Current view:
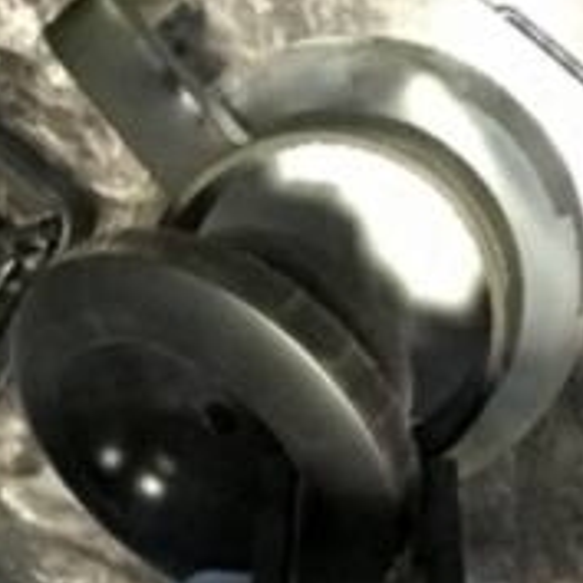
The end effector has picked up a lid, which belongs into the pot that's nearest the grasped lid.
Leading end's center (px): [281, 351]
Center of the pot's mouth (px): [315, 321]
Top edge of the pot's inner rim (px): [315, 143]
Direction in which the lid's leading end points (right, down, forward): [0.45, -0.55, 0.71]
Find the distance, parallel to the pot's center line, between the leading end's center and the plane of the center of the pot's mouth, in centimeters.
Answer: Can't tell exactly at this size: probably 3.10 to 5.50 cm. A closer look would help.
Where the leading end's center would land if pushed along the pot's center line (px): [308, 319]
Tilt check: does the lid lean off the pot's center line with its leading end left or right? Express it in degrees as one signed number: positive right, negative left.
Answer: 18.4
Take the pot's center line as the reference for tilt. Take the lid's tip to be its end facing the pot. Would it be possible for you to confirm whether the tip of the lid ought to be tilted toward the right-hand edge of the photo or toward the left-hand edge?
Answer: It ought to be tilted toward the left-hand edge.
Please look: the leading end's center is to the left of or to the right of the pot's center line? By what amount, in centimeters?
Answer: 0.19 cm left
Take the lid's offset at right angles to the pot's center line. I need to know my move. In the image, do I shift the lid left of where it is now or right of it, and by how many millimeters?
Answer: Right of it, 1.9 mm
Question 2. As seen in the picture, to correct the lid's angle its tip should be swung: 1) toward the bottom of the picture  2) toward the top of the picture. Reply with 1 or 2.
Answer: 1
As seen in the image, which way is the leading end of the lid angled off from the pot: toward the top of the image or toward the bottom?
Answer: top
